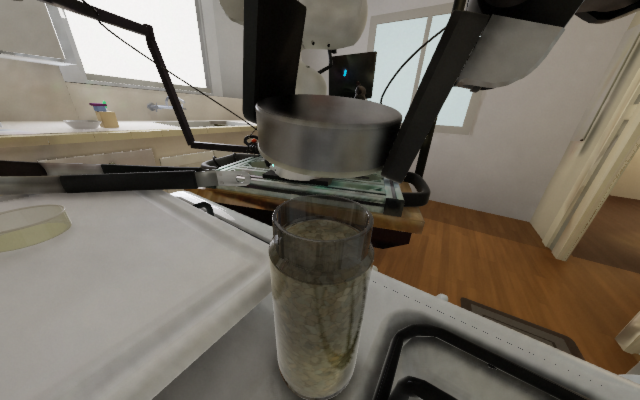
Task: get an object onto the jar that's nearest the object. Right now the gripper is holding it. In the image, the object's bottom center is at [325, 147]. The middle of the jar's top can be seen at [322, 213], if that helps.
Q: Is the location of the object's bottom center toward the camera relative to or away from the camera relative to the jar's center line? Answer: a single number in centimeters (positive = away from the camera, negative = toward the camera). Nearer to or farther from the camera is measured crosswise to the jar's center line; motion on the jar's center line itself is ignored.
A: +0.2

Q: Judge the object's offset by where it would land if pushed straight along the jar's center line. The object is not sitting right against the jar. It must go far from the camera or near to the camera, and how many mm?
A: Near to the camera, by 2 mm.

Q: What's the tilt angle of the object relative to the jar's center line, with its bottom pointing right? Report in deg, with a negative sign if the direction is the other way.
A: -2

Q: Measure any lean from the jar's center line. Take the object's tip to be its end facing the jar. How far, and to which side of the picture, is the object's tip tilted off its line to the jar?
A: 2° to the left
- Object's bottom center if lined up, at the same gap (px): [325, 148]
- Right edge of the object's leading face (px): [390, 152]
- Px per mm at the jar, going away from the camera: 1.2
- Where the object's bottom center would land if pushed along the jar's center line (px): [322, 210]
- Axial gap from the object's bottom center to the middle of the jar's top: 2.5 cm
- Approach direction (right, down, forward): [-0.03, 0.91, 0.41]
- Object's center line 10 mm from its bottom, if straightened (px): [327, 116]
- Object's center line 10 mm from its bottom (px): [328, 117]
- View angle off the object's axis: 70 deg

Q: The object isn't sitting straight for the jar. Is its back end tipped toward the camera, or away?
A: Toward

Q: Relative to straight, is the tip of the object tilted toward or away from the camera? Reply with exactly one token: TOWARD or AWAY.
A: AWAY
